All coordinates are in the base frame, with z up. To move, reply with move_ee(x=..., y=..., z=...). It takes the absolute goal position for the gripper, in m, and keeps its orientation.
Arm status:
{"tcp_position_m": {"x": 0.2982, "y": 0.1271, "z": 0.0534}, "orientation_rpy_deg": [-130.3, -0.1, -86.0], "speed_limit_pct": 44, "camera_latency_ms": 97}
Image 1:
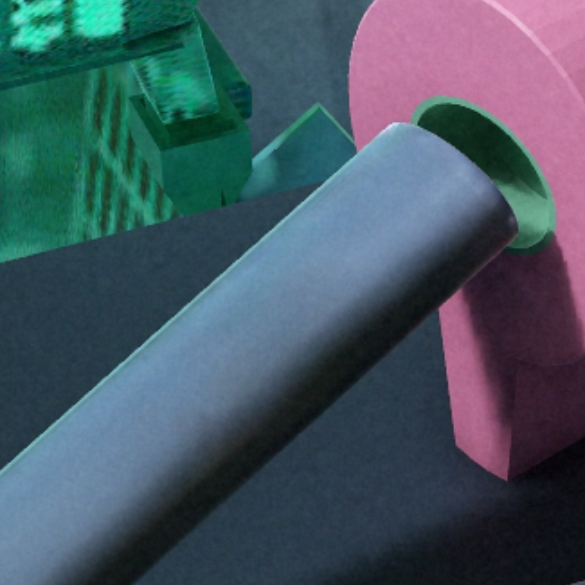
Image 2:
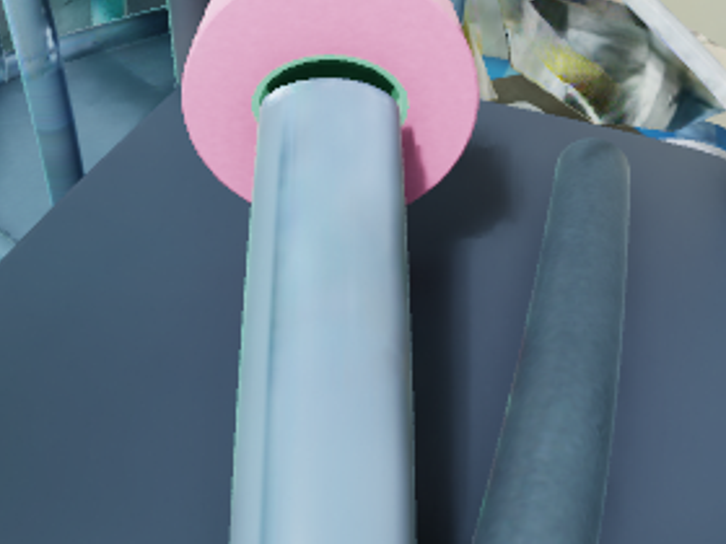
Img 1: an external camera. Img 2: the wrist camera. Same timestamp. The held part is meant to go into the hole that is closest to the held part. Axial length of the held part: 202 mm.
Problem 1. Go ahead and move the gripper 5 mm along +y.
move_ee(x=0.2982, y=0.1321, z=0.0534)
